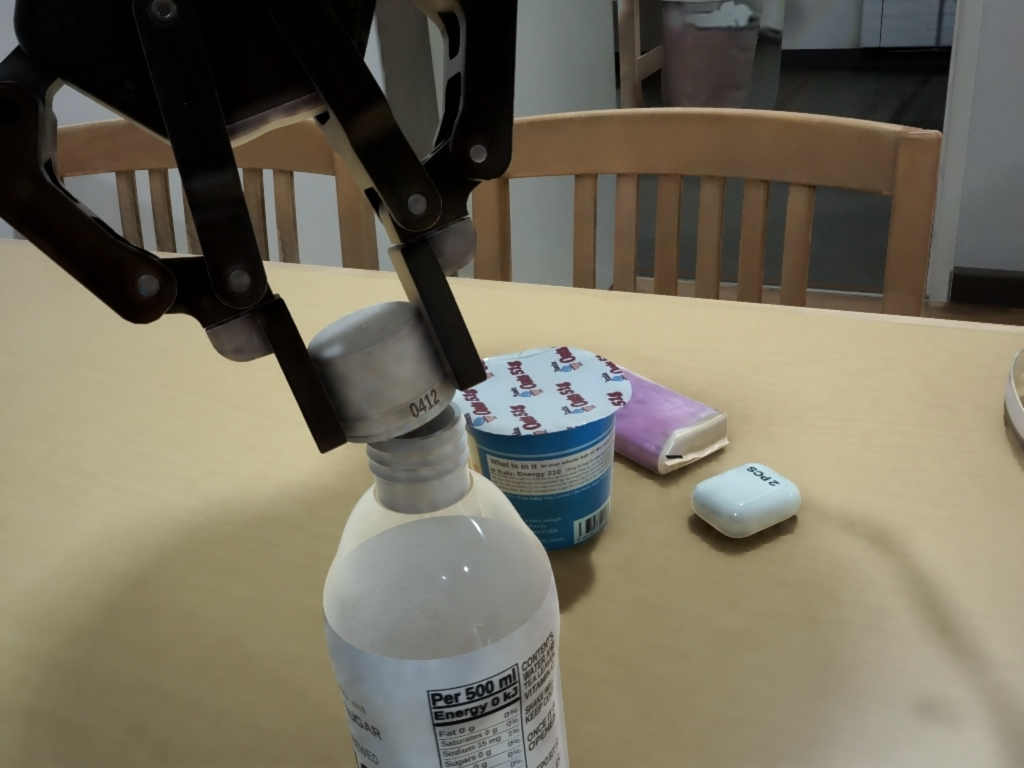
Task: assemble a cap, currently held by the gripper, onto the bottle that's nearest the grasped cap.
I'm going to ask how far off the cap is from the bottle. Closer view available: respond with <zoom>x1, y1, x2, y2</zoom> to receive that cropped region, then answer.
<zoom>240, 270, 460, 490</zoom>
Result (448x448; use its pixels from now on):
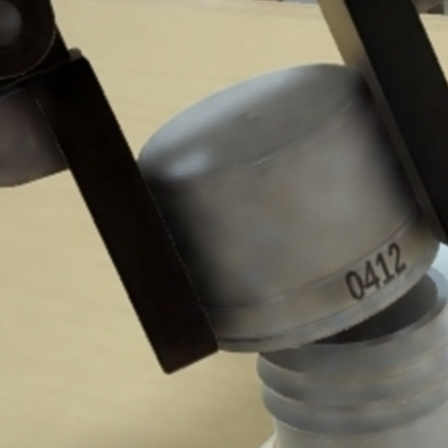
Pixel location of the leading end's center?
(318, 281)
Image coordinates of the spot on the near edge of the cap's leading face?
(324, 339)
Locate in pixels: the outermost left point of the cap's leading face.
(195, 326)
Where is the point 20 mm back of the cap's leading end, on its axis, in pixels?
(259, 141)
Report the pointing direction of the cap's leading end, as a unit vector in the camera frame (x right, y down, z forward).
[0.31, 0.85, 0.42]
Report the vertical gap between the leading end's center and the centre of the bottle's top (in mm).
5.4 mm
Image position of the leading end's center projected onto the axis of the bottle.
(346, 263)
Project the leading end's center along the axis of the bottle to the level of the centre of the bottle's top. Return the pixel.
(324, 319)
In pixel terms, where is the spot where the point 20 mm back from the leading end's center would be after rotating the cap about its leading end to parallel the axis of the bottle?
(294, 134)
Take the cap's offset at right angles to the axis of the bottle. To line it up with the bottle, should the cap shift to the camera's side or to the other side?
the other side
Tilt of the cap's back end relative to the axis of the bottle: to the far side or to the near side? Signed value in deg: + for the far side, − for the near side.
3
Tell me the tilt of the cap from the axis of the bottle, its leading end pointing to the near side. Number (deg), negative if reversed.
3
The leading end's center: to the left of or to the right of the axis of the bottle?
Left
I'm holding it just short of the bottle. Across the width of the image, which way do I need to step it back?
To the right.
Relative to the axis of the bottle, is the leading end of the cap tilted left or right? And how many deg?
Right, 13°
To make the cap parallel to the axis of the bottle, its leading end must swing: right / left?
Left
